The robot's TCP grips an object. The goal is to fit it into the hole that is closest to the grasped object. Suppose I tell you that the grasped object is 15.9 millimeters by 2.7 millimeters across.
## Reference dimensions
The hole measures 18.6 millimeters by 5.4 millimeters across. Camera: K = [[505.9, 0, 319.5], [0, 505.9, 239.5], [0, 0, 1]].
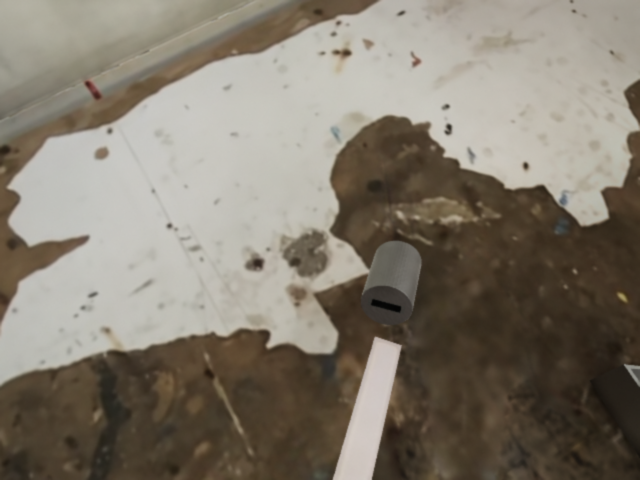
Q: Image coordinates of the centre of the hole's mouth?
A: (386, 305)
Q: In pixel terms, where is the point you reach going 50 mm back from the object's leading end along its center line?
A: (370, 409)
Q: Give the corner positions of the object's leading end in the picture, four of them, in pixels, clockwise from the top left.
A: (375, 336), (401, 345), (400, 348), (373, 339)
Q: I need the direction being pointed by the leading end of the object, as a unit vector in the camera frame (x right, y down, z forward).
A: [0.28, -0.50, 0.82]
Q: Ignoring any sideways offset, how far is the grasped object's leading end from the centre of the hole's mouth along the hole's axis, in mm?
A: 28 mm
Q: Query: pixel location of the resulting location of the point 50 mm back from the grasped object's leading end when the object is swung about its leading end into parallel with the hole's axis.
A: (371, 413)
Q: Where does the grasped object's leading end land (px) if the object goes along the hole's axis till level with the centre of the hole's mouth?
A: (395, 310)
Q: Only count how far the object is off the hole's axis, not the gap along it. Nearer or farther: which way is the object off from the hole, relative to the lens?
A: Farther
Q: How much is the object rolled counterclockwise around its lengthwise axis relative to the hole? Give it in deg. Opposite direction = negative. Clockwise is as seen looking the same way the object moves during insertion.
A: -4
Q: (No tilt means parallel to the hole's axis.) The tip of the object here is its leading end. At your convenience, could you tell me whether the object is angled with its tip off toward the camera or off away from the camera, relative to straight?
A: Away
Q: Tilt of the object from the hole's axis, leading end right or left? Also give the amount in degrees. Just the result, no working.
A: right, 1°
